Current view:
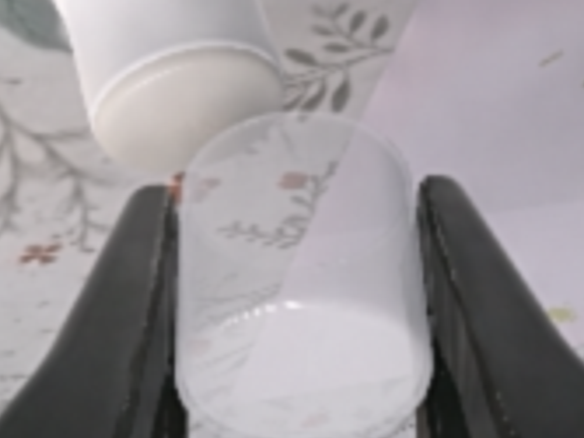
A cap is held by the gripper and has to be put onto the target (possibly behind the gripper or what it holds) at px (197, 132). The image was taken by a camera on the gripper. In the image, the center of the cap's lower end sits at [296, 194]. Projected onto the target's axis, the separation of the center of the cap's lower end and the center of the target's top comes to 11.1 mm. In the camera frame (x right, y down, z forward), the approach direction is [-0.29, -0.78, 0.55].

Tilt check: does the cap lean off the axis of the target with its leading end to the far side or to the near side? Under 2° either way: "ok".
far side

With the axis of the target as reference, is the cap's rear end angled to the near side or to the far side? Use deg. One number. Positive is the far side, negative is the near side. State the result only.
-16

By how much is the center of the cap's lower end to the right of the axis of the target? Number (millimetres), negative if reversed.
8.7

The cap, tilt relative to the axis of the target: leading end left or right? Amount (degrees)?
12° right

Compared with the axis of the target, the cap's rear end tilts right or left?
left

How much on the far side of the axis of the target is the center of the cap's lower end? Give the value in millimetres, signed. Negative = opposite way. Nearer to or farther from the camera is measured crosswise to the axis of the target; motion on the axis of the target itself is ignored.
1.1

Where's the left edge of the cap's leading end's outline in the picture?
[184, 212]

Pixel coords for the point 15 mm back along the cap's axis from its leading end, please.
[301, 300]

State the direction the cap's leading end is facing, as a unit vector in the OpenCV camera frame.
[-0.04, -0.65, 0.76]

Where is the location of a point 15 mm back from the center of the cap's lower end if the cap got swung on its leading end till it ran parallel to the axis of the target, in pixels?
[336, 313]

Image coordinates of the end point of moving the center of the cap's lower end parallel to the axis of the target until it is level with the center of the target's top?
[270, 115]
